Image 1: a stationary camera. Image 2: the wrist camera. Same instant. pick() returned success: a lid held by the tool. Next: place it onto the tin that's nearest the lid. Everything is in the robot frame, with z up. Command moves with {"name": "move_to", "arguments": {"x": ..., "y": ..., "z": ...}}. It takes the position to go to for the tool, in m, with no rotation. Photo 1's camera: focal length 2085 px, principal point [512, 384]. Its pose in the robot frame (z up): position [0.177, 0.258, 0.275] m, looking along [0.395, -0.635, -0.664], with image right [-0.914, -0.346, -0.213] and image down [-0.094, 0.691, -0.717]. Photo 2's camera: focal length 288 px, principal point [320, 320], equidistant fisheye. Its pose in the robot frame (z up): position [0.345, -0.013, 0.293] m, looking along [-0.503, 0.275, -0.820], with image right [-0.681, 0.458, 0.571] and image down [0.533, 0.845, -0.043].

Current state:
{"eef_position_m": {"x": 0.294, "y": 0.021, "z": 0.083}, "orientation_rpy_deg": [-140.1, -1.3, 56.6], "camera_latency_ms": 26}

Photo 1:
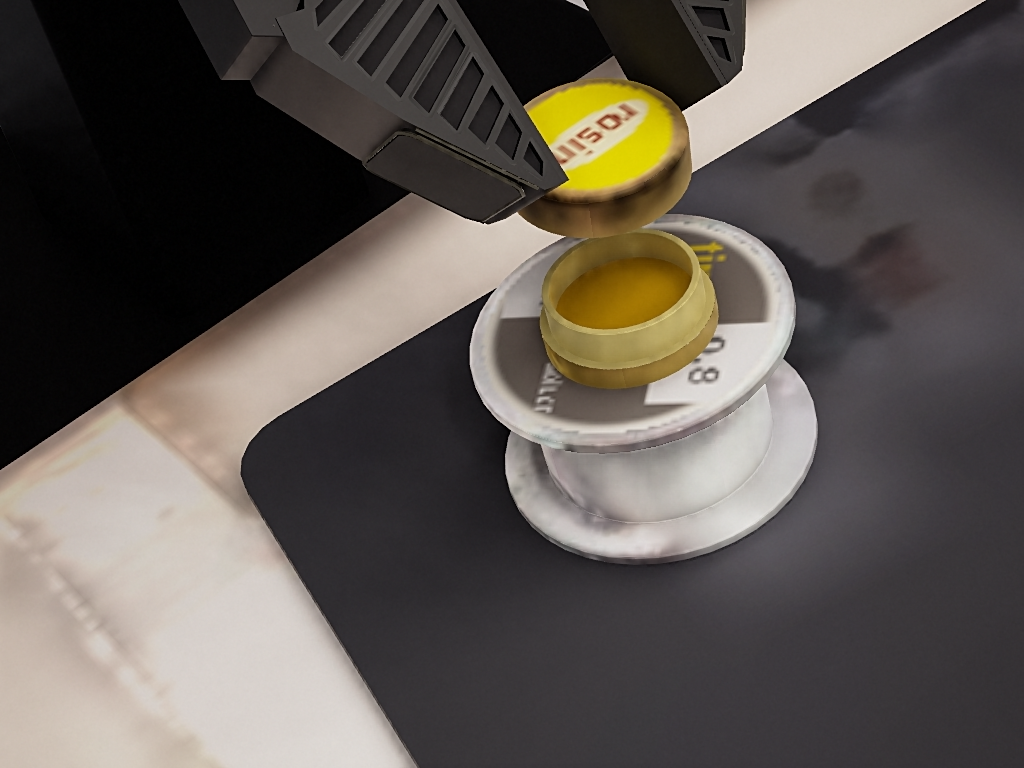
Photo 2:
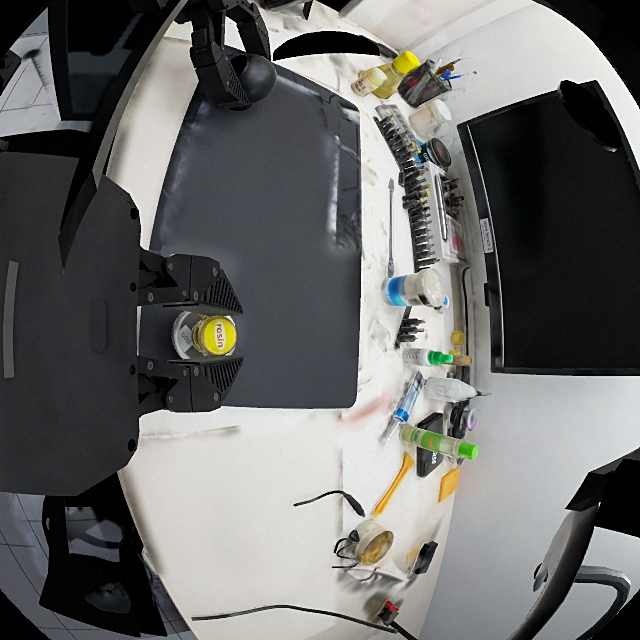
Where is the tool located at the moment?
{"x": 0.294, "y": 0.021, "z": 0.083}
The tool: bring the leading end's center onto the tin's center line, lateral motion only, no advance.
{"name": "move_to", "arguments": {"x": 0.294, "y": 0.022, "z": 0.083}}
